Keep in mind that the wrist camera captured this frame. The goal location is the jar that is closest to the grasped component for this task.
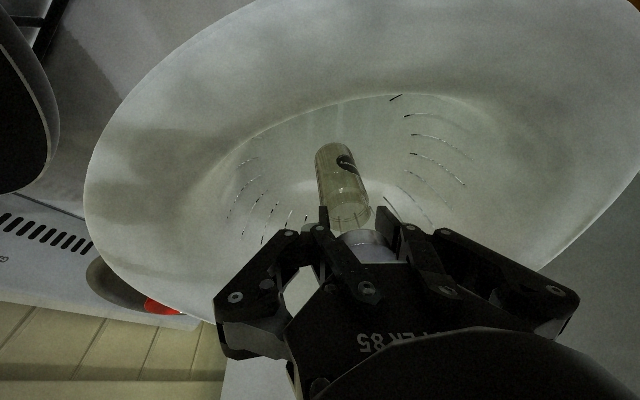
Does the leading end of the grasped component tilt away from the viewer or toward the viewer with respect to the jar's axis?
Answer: away
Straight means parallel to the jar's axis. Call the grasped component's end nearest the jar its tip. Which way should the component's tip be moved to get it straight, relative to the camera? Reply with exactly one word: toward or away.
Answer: toward
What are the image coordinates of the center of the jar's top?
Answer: (348, 217)
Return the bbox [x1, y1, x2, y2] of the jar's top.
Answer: [324, 201, 370, 231]
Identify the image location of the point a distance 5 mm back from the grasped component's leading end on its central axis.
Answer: (360, 258)
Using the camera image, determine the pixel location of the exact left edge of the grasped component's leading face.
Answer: (328, 259)
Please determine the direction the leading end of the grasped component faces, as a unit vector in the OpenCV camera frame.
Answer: [-0.04, -0.52, 0.86]
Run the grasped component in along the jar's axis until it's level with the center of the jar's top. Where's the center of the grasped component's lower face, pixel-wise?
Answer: (349, 217)
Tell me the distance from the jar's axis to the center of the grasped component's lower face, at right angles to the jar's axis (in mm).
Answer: 1 mm
